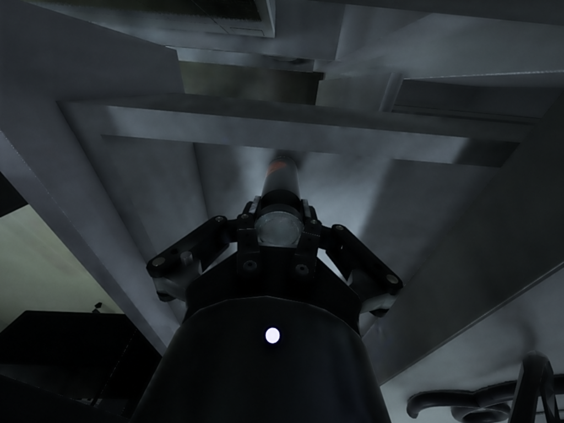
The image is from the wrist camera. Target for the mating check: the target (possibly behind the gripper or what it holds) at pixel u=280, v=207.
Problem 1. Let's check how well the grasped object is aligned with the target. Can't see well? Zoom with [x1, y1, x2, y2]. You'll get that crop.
[250, 160, 350, 260]
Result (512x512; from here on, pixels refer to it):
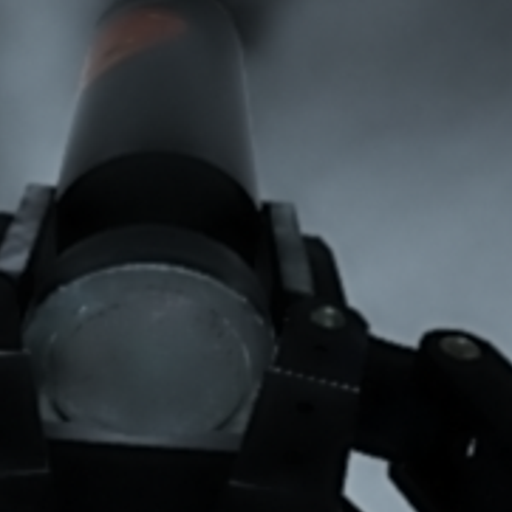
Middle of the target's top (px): (155, 246)
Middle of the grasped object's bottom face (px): (149, 329)
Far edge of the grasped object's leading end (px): (145, 422)
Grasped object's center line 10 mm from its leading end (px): (147, 366)
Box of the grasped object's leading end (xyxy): [27, 224, 271, 421]
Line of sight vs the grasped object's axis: 36°
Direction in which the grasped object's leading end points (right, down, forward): [0.01, -0.52, 0.85]
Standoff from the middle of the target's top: 22.0 mm
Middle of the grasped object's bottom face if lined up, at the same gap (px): (152, 320)
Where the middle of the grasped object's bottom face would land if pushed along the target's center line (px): (152, 255)
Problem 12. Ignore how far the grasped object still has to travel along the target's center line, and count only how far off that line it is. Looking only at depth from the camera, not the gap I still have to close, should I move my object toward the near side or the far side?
Toward the near side.
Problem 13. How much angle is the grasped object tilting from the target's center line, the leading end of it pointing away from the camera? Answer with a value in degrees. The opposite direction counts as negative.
4
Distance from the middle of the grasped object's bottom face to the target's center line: 2.2 mm
